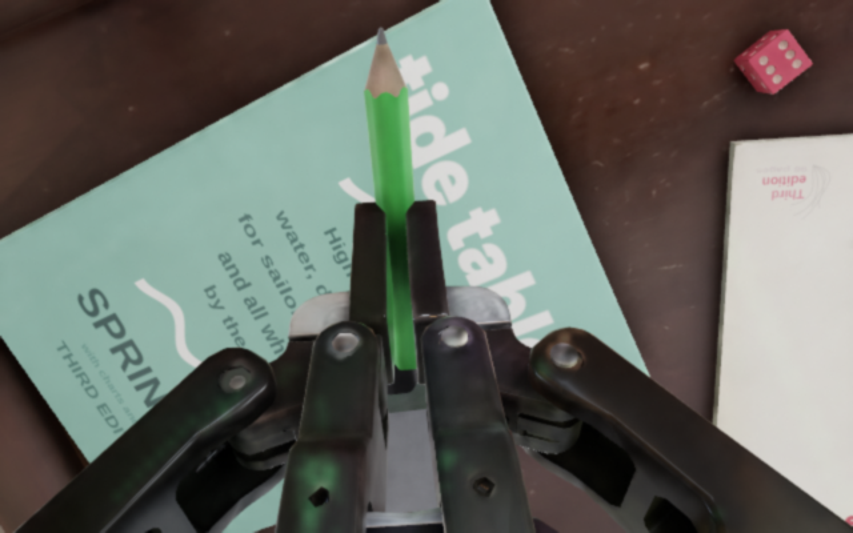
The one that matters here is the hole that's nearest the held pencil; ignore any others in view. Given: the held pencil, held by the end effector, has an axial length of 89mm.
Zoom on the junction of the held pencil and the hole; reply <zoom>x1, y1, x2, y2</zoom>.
<zoom>310, 270, 480, 440</zoom>
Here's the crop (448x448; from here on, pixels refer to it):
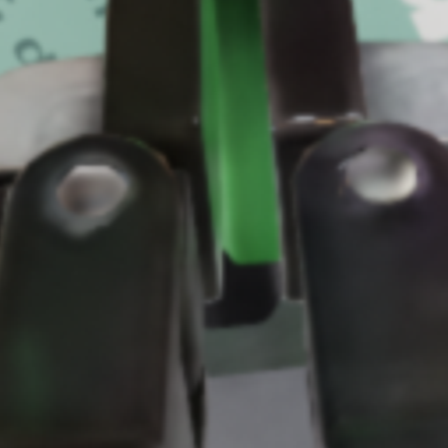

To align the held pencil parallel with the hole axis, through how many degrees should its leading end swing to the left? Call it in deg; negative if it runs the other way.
-4.8

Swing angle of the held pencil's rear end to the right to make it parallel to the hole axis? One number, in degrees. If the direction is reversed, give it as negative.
-4.8

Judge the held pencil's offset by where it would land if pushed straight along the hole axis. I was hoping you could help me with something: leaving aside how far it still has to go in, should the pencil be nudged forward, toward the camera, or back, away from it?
forward
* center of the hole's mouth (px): [233, 284]
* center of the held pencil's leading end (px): [258, 236]
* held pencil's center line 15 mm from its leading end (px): [249, 128]
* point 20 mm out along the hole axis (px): [203, 145]
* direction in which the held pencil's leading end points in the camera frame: [0.04, 0.80, 0.60]
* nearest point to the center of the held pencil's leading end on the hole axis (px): [227, 255]
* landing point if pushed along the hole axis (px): [264, 265]
